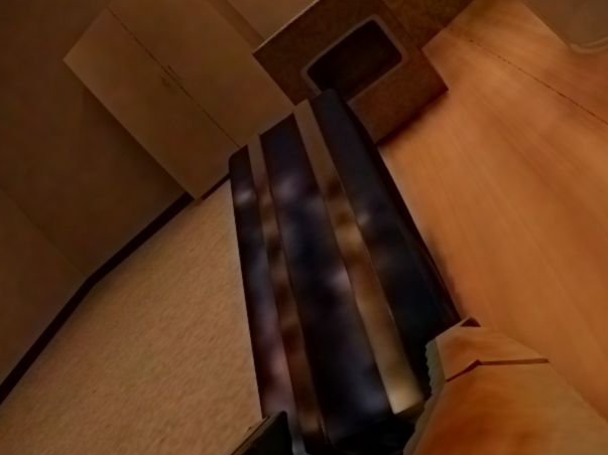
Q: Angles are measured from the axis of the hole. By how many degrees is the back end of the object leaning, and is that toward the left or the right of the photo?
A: 18°, toward the right.
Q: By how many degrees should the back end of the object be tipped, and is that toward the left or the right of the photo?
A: 18°, toward the left.
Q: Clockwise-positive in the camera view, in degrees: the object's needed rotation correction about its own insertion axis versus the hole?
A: -5°
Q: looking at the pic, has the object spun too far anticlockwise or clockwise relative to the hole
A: clockwise
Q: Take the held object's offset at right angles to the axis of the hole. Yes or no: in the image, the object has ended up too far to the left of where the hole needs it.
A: Yes
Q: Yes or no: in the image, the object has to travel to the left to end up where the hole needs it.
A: No
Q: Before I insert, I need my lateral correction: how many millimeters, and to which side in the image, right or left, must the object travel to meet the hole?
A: 20.9 mm, right
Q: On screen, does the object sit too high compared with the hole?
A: No
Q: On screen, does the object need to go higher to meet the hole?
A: Yes
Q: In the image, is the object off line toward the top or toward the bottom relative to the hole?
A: Toward the bottom
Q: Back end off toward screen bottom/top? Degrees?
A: Toward screen bottom, 13°
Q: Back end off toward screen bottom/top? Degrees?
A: Toward screen bottom, 13°
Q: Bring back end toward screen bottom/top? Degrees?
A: Toward screen top, 13°
